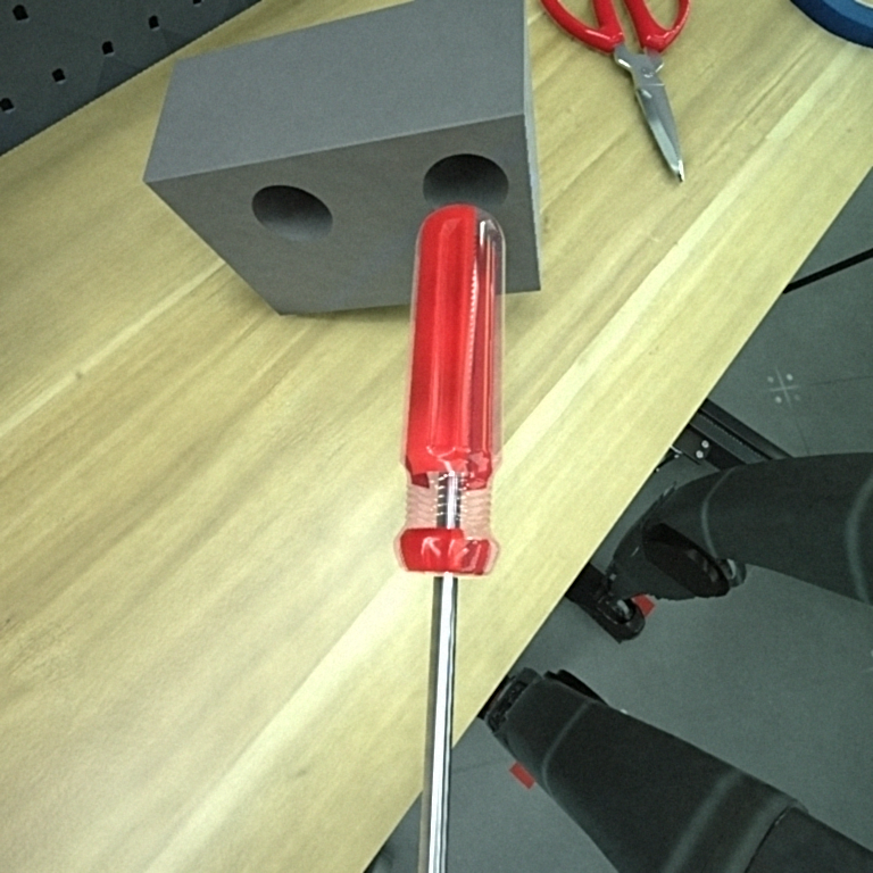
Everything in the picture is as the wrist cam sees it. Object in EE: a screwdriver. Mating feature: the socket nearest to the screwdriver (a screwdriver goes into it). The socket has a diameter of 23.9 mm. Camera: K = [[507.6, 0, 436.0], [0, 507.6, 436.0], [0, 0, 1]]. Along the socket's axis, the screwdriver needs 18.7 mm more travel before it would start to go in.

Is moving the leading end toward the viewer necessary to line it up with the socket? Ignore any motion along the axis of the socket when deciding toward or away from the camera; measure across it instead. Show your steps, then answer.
Leading end at (461, 227), socket at (465, 189)
Gap along the axis ≈ 18.7 mm
Pushed straight in, it lands at (463, 168)
Its miss has a component of 21.1 px toward the viewer
Scale that way ≈ 2.89 px/mm
Offset = 21.1 / 2.89 = 7.3 mm
Answer: No

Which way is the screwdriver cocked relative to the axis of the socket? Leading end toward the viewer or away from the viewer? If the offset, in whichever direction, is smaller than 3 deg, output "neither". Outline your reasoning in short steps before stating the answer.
If it were straight, the screwdriver would be seen about 50° from end-on
It's seen about 50° from end-on
Its rear end leans 50 - 50 = 0°
Answer: neither

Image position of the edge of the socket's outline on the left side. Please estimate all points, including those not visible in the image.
(422, 188)

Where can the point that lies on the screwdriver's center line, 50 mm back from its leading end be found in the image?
(452, 412)

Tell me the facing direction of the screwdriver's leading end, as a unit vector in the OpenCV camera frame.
[0.05, -0.95, 0.30]

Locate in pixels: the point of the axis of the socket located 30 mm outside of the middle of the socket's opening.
(461, 282)
